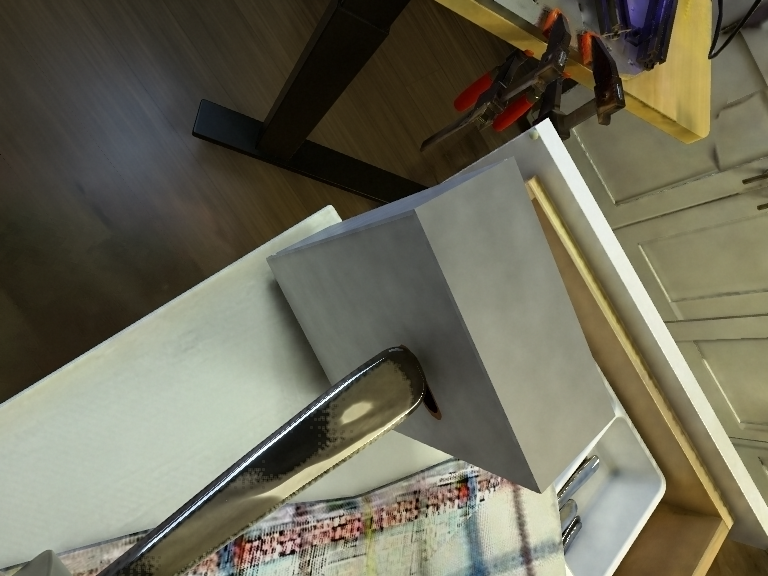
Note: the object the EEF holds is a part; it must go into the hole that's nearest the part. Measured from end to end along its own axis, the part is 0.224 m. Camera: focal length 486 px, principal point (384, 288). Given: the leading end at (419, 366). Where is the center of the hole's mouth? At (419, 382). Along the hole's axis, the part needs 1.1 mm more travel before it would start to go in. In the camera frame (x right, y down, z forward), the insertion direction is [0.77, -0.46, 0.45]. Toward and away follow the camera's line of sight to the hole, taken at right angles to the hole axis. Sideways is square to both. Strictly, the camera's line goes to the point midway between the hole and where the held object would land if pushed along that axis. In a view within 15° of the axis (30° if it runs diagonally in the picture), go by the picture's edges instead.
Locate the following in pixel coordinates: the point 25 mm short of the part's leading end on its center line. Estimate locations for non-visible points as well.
(348, 418)

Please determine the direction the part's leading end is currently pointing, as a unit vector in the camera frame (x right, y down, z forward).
[0.75, -0.45, 0.49]

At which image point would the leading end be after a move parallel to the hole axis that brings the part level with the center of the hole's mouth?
(422, 363)

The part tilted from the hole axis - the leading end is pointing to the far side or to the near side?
Far side

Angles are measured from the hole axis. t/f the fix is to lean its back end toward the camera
false

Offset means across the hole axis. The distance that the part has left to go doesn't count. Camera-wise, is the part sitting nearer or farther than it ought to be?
nearer

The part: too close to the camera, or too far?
Too close
